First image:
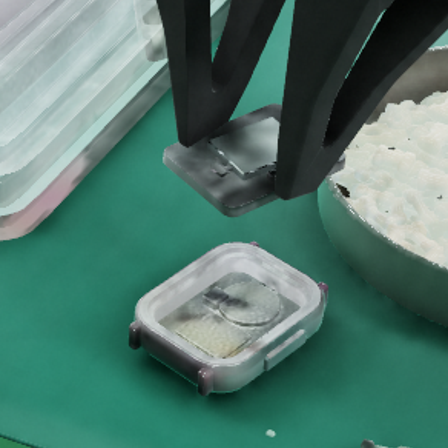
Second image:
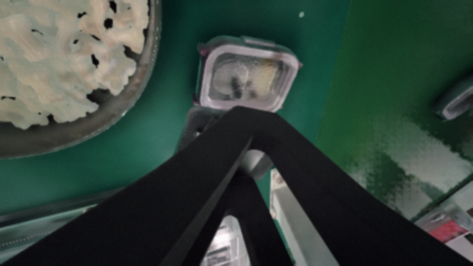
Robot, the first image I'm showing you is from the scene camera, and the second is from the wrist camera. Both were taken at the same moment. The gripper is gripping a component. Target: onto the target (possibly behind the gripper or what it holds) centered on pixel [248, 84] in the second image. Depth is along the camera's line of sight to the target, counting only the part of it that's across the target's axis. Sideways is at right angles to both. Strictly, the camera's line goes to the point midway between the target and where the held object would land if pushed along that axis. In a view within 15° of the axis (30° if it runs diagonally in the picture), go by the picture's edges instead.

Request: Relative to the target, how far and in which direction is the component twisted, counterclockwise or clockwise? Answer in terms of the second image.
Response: It's twisted 11° clockwise.
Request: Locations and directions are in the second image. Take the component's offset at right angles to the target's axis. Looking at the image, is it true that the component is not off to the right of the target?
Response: Yes
